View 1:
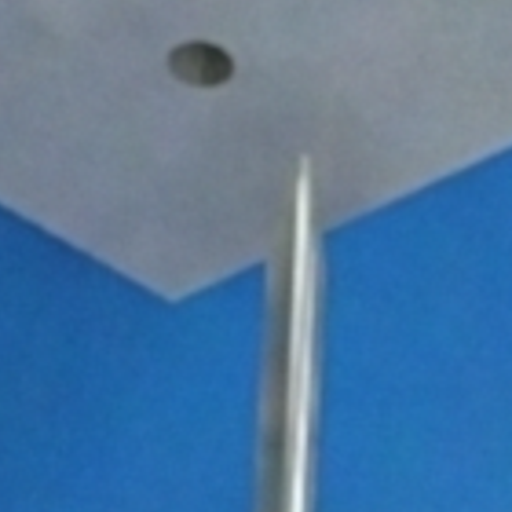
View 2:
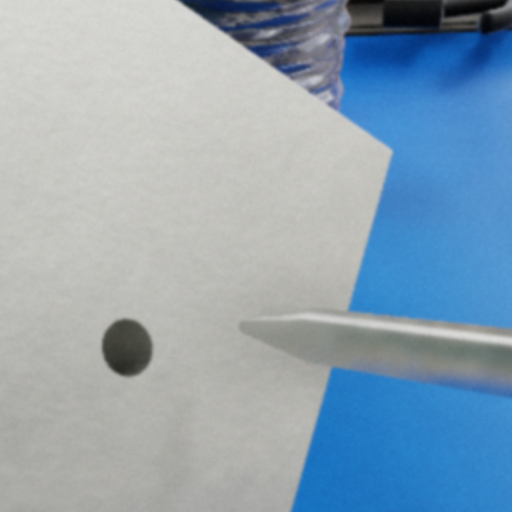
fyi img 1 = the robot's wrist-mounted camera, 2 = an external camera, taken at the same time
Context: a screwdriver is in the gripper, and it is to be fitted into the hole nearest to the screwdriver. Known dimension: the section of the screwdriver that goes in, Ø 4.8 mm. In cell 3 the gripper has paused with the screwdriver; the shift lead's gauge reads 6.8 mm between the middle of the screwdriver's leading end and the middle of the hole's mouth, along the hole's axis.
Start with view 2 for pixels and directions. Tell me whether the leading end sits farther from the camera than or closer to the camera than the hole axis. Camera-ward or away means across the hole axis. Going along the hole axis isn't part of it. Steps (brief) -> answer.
View 2: leading end at (244, 325), hole at (127, 347)
View 1: leading end at (302, 159), hole at (201, 65)
Let g be the gap along the axis, d the offset away from view 2's camera, and s the offset downward in view 2
s ≈ -0.2 mm
In view 2 it looks 11.2 mm out along the axis: 0.52 g + 0.86 d = 11.2
In view 1 it looks 6.2 mm out along the axis: 0.78 g + 0.12 d + 0.62 s = 6.2
Solving: g = 6.7 mm, d = 9.0 mm
So: Farther
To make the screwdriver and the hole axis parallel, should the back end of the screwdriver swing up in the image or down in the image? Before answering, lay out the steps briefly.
Leading end at (244, 325)
20 mm back along its center line: (422, 350)
If it were straight, that would be at (411, 297)
The difference has a component of 54.6 px down in the image
At about 13.24 px/mm, that's 54.6 / 13.24 = 4.1 mm
Its back end leans asin(4.1 / 20) = 12° that way, so its leading end points up in the image
So: Up
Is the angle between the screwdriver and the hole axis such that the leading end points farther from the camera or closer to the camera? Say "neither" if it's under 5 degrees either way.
neither
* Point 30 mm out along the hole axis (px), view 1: (179, 397)
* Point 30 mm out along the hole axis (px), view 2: (354, 310)
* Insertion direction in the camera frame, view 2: [-0.45, 0.04, 0.89]
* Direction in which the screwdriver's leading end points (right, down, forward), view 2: [-0.51, -0.16, 0.85]
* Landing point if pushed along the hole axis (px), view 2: (202, 332)
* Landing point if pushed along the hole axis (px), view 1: (305, 88)
